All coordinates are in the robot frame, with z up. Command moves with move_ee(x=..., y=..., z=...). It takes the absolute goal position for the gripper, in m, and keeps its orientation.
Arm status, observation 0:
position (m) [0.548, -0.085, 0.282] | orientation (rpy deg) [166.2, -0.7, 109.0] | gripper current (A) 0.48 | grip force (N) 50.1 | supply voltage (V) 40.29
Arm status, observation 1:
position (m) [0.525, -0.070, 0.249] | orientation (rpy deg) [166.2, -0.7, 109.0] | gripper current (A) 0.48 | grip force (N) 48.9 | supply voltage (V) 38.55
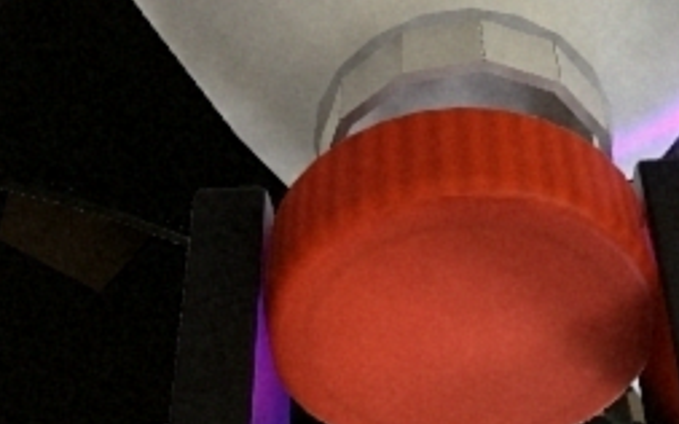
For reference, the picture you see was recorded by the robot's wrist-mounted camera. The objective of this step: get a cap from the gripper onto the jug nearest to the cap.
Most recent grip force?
48.9 N
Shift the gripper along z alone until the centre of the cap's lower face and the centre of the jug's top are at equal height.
move_ee(x=0.525, y=-0.070, z=0.239)
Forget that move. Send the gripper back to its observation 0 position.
move_ee(x=0.548, y=-0.085, z=0.282)
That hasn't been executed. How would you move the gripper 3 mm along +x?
move_ee(x=0.528, y=-0.070, z=0.249)
